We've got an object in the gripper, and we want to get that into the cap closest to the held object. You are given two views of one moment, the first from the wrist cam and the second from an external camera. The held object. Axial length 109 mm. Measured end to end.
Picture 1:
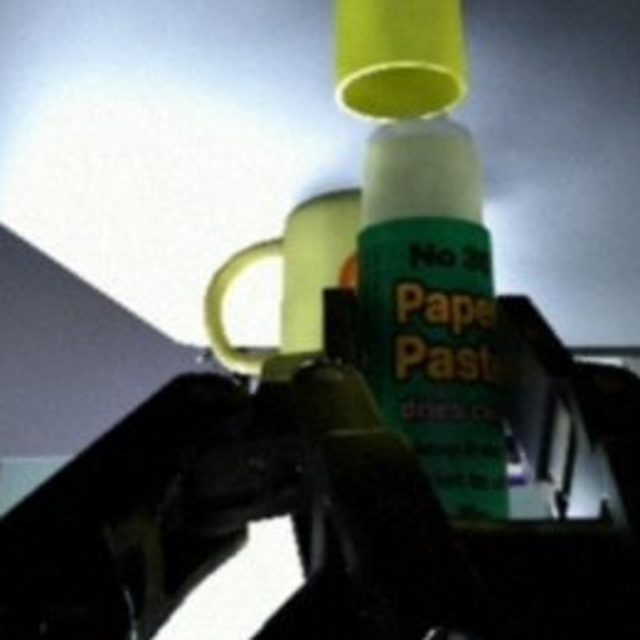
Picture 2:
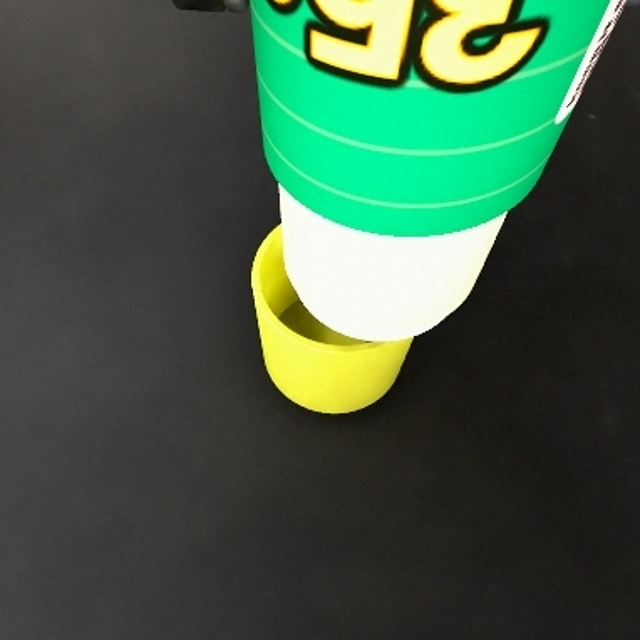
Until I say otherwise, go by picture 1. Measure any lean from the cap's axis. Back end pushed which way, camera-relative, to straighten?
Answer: Away from the camera.

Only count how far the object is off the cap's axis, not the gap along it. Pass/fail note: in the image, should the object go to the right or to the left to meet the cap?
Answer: To the left

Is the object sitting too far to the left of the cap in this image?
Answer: No

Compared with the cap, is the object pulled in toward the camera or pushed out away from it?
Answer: Pushed out

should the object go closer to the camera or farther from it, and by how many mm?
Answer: closer to the camera, 6.3 mm

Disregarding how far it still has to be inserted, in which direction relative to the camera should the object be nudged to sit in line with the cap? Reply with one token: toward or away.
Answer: toward
